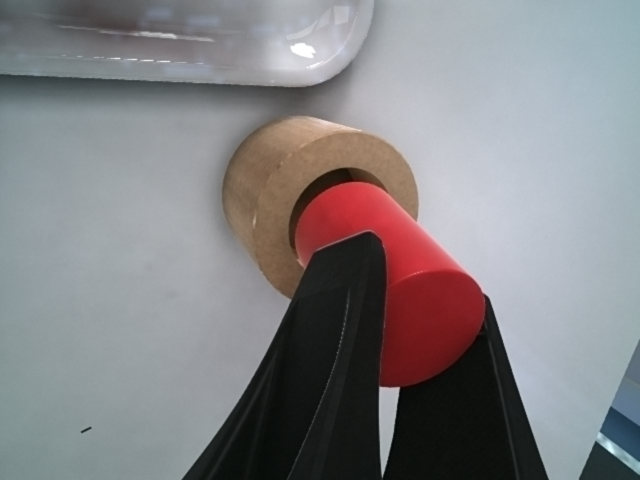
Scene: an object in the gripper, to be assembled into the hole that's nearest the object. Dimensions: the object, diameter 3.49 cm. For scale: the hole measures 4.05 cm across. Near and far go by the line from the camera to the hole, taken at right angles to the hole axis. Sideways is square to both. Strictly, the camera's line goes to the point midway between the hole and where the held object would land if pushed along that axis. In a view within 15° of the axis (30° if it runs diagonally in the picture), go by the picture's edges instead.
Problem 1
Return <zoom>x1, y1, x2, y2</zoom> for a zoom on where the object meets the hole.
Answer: <zoom>140, 40, 510, 410</zoom>
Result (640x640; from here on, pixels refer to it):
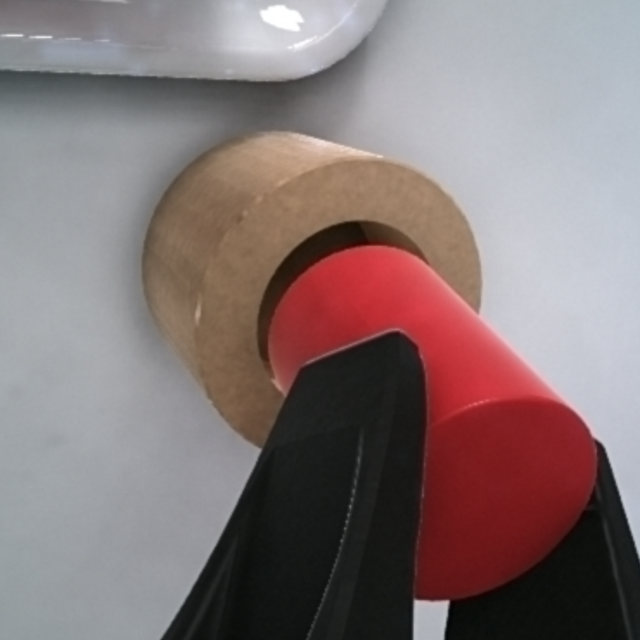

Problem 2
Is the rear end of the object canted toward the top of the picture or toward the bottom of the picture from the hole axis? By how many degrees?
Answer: down, 11°

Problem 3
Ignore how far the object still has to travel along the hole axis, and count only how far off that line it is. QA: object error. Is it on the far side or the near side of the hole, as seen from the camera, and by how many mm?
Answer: Near side, 5.1 mm

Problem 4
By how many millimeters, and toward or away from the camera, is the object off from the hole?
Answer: 5.1 mm toward the camera.
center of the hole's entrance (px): [350, 319]
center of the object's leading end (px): [359, 332]
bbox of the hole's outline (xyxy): [257, 220, 436, 410]
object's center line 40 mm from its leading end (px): [452, 465]
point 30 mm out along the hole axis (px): [430, 374]
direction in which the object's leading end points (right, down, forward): [-0.28, -0.49, 0.83]
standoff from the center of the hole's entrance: 12.6 mm
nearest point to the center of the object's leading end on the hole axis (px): [381, 340]
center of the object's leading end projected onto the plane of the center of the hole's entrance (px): [329, 311]
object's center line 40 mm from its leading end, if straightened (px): [490, 425]
